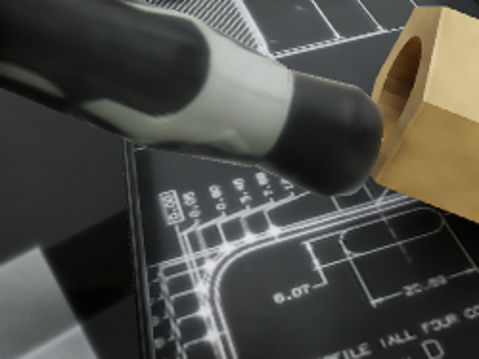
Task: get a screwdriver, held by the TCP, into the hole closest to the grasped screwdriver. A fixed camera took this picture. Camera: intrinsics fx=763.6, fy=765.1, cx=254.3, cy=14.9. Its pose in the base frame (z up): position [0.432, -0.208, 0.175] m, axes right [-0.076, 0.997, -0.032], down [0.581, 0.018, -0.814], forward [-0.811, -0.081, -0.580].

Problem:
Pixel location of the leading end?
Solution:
(361, 149)

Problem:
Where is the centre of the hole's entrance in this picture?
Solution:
(396, 88)

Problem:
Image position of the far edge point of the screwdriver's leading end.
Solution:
(345, 140)

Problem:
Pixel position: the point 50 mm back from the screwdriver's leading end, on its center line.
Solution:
(66, 44)

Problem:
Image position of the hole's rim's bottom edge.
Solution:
(376, 141)

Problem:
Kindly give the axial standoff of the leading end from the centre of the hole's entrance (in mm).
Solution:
5 mm

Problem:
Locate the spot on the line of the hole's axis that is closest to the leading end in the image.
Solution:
(370, 78)

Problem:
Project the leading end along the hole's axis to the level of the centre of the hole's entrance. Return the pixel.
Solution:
(389, 160)

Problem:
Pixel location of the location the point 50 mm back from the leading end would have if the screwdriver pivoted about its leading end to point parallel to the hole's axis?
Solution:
(73, 36)

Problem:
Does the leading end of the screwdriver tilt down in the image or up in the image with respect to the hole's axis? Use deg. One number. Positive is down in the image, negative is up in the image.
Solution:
-1

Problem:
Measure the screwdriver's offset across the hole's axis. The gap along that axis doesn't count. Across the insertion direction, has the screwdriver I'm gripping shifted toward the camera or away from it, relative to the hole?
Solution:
It has shifted toward the camera.

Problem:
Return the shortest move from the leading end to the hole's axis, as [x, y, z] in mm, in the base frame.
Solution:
[-17.1, 2.2, 0.7]

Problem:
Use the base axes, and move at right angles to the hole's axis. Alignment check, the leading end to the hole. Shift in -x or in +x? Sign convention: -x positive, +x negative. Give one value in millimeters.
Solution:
17

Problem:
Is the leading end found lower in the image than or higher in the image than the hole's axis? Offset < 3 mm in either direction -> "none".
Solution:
Lower

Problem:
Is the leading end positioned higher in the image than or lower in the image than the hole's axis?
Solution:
Lower

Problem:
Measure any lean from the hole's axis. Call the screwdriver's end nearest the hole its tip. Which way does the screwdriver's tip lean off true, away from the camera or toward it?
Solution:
Away

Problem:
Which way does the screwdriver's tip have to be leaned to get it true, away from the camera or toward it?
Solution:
Toward

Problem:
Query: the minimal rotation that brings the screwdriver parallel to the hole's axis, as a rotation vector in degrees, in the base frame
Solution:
[4, -3, -6]
